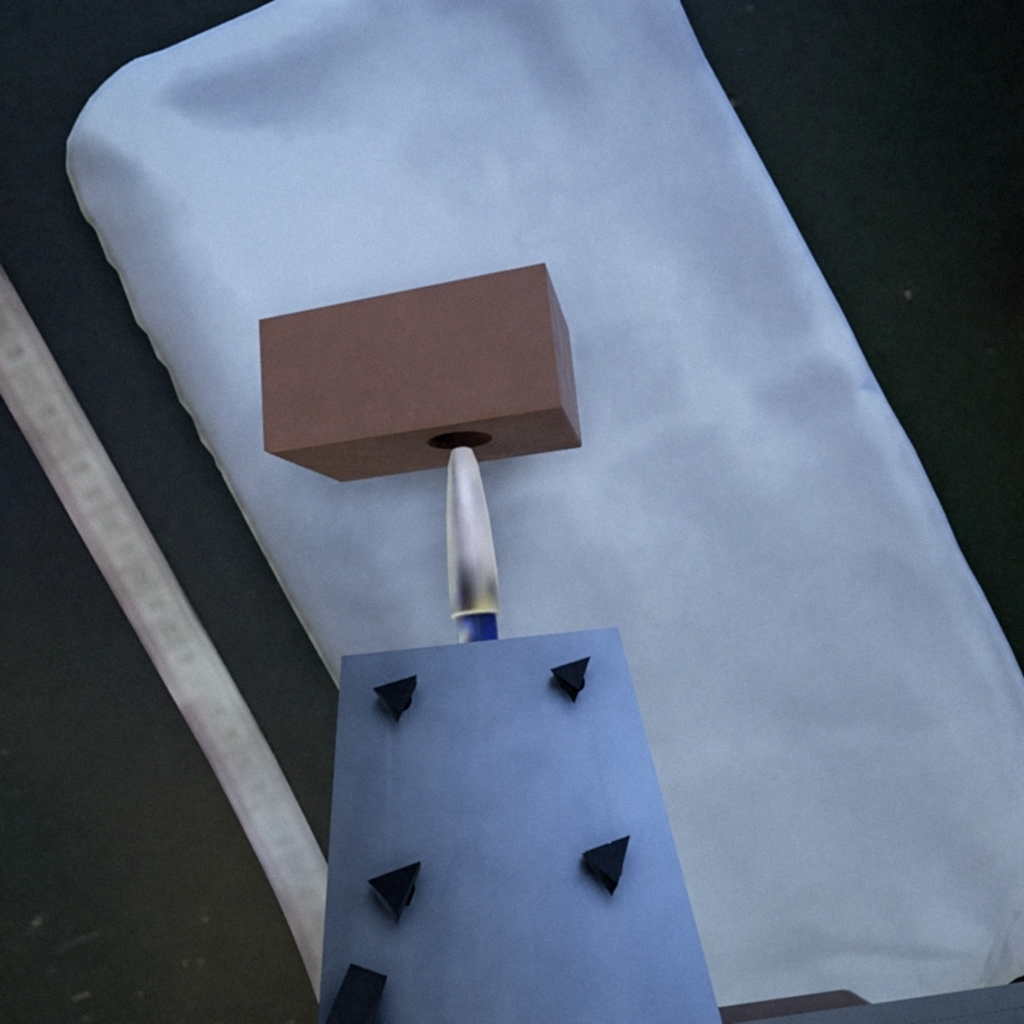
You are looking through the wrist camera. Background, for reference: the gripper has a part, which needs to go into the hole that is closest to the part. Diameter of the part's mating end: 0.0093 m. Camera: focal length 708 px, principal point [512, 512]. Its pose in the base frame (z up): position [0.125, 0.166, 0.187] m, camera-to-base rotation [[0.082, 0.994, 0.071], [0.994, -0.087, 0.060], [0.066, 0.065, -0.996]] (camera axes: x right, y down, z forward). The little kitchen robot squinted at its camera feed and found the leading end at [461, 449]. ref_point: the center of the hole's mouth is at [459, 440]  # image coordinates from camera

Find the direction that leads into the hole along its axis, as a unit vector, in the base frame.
[-0.97, 0.00, -0.23]
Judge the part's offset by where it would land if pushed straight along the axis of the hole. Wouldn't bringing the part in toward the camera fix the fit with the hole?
Yes
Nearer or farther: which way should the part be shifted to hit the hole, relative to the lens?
Nearer
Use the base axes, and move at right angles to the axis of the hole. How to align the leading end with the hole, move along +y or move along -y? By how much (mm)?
0.2 mm -y
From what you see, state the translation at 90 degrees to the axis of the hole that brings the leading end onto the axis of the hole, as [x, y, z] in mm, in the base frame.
[-0.3, -0.2, 1.5]
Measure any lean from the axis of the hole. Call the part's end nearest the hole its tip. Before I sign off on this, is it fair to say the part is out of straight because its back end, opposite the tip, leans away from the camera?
No
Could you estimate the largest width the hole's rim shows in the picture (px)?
66
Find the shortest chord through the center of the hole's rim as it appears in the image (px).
17
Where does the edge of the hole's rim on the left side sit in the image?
[426, 443]
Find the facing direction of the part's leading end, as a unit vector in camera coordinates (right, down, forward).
[-0.10, -0.95, 0.29]
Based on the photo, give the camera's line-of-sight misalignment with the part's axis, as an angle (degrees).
67.8
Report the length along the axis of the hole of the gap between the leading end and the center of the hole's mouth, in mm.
1.4
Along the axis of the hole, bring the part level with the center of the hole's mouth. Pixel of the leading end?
[460, 442]
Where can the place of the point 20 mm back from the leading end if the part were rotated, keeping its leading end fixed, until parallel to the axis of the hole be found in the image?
[469, 541]
